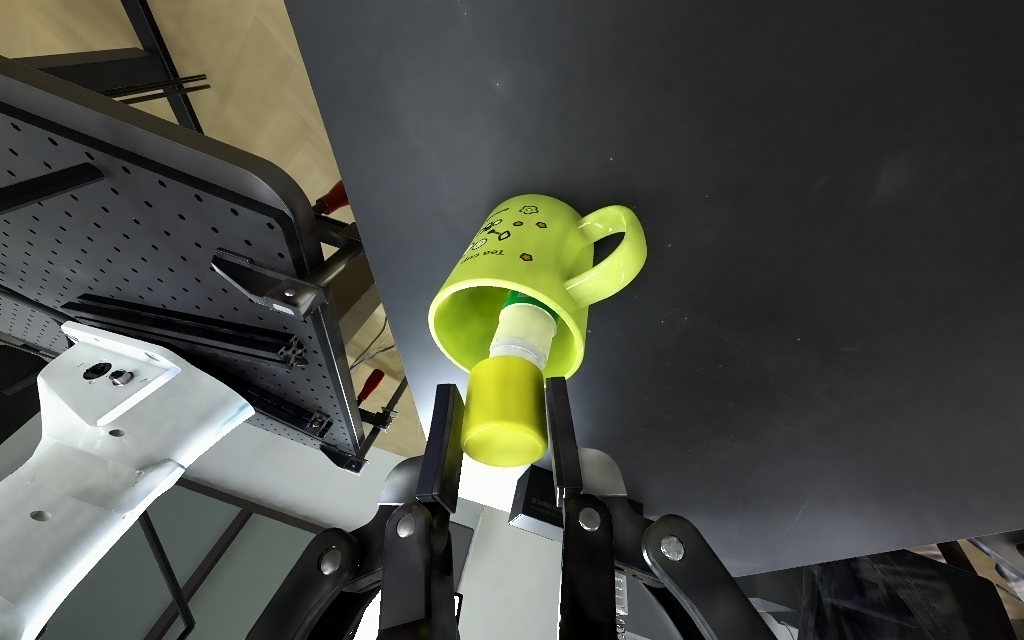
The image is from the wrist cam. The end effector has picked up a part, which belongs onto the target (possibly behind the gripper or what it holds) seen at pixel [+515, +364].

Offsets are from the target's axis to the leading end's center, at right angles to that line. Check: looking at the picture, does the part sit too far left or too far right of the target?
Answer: Too far left
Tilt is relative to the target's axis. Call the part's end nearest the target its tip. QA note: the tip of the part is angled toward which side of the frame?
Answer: Left
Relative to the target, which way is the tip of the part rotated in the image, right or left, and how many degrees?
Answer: Left, 13 degrees
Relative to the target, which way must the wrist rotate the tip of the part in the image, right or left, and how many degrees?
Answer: Right, 13 degrees
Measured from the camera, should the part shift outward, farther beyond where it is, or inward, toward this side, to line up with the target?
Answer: Outward
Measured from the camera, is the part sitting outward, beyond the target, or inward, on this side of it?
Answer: Inward
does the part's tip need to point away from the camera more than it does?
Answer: no
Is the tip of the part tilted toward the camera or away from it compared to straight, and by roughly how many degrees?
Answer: Away from the camera, 7°
